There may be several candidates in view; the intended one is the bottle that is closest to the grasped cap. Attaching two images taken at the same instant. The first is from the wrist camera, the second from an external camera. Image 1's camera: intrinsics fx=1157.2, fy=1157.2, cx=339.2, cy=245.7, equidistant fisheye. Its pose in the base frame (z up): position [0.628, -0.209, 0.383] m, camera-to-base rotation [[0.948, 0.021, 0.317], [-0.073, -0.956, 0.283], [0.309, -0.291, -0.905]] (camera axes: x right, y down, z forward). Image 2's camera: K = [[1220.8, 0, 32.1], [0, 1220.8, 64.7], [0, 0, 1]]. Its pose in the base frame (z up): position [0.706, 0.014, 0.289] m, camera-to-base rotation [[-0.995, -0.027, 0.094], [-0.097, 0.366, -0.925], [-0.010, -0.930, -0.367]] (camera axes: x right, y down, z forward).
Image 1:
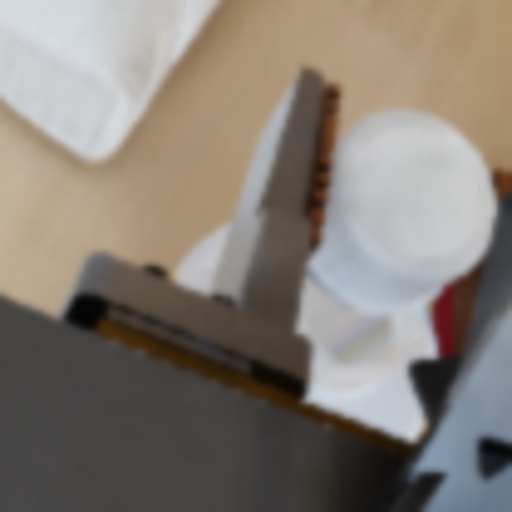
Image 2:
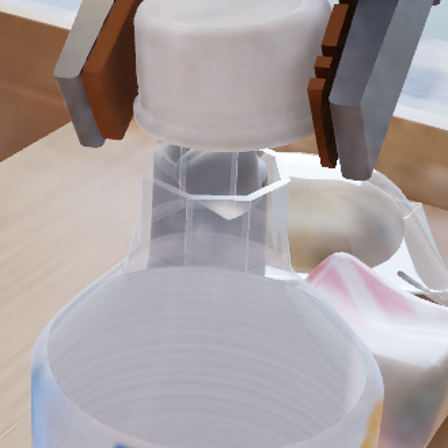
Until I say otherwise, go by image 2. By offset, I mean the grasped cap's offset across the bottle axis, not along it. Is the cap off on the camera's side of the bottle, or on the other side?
the camera's side

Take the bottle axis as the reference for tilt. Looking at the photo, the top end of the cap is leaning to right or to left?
left

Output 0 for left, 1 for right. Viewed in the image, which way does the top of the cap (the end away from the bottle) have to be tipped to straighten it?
1

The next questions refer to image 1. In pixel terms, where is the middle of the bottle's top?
(360, 308)

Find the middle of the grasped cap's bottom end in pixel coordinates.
(371, 226)

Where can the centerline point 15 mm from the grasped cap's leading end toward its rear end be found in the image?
(414, 195)

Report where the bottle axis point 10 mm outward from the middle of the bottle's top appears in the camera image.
(380, 293)

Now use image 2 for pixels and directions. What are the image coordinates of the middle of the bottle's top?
(214, 166)

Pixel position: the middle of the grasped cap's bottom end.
(236, 109)

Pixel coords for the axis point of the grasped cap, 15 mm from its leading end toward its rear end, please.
(231, 14)

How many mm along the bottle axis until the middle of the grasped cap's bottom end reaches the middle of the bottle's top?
14.3 mm

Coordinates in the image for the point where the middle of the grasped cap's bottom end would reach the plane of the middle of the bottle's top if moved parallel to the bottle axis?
(232, 195)

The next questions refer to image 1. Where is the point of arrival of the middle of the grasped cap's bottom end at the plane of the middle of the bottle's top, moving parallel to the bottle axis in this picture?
(344, 251)
